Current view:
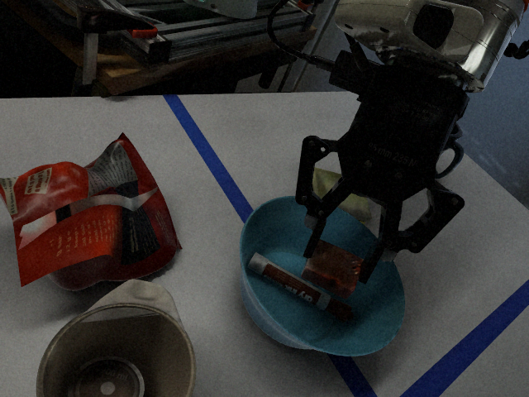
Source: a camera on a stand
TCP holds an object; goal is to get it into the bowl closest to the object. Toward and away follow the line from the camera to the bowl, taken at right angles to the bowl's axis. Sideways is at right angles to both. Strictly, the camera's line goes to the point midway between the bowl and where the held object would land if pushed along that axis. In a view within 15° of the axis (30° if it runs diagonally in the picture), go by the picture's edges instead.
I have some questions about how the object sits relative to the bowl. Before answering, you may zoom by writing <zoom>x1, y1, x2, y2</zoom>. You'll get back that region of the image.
<zoom>190, 87, 500, 397</zoom>
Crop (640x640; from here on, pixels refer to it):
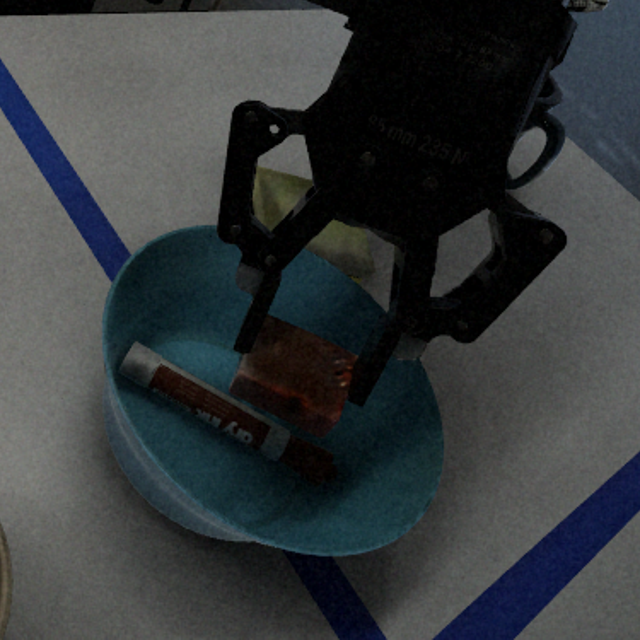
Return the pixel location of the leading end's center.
(289, 384)
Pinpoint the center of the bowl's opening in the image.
(279, 364)
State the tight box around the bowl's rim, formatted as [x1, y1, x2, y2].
[108, 227, 437, 548]
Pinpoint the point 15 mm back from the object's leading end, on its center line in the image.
(302, 363)
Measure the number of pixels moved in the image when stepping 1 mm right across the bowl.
2.2
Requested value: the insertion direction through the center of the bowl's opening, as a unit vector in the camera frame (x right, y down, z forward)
[-0.36, 0.66, 0.67]
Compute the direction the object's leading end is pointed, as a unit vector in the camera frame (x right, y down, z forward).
[-0.29, 0.73, 0.62]
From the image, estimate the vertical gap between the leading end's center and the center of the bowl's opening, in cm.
0.63 cm
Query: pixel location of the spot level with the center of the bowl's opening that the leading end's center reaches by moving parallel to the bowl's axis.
(282, 391)
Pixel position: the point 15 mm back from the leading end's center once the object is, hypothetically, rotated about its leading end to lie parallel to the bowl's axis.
(305, 366)
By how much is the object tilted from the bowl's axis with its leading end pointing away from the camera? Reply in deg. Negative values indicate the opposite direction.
-1
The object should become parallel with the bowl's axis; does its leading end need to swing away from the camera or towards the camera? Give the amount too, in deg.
away, 1 degree
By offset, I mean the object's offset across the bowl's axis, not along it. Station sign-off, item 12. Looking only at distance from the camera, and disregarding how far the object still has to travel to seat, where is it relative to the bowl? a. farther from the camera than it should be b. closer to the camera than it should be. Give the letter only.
b
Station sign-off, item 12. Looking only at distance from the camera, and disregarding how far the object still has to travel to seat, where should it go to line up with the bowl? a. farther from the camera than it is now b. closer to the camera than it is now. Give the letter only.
a
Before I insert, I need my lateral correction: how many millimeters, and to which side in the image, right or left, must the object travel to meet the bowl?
9.2 mm, left
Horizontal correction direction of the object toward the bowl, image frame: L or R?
L
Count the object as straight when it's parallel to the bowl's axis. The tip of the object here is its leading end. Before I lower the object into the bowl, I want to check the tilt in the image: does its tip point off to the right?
Yes
